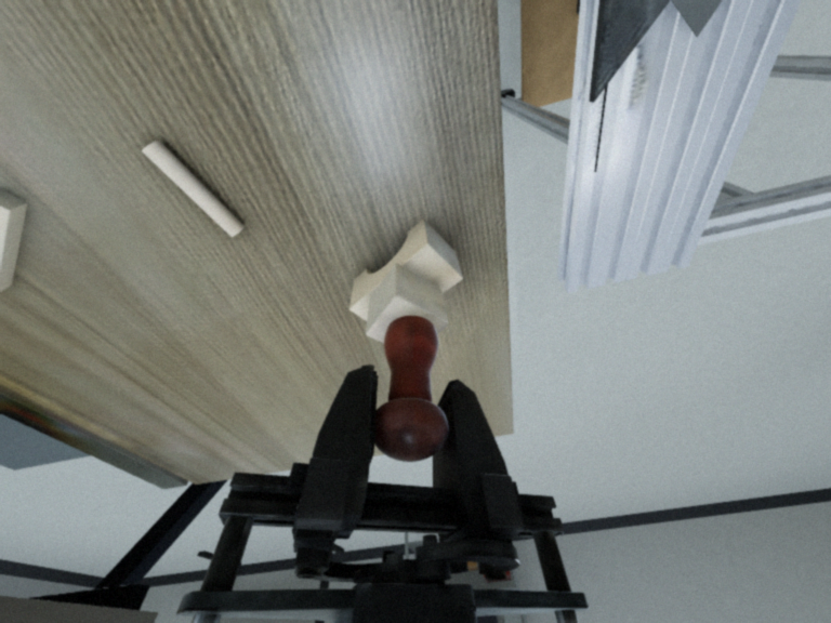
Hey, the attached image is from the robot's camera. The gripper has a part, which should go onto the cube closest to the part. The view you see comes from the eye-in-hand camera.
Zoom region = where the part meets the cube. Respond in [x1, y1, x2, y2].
[230, 210, 520, 500]
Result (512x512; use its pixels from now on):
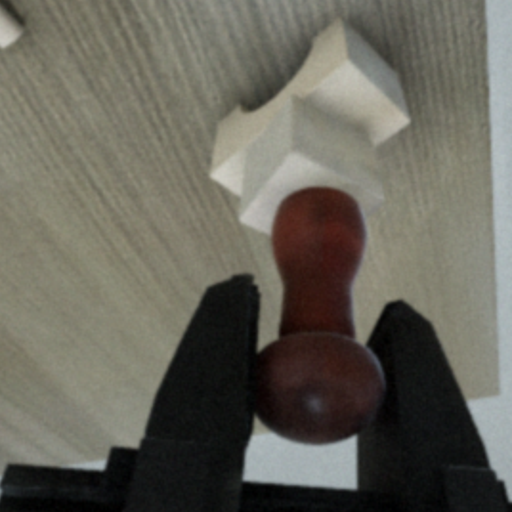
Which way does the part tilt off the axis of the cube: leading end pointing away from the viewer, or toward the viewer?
toward
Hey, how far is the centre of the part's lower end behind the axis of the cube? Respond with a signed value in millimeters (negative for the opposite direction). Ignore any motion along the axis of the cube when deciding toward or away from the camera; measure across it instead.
-0.1
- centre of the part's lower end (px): x=319, y=217
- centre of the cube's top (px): x=310, y=211
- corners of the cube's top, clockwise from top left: x=293, y=152, x=387, y=202, x=324, y=261, x=234, y=221
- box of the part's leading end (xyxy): [275, 184, 364, 246]
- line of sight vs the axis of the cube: 44°
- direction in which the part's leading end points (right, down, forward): [0.01, -0.68, 0.74]
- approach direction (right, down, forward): [-0.06, -0.65, 0.75]
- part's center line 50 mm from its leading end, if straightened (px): x=331, y=396
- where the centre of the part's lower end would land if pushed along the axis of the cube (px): x=319, y=211
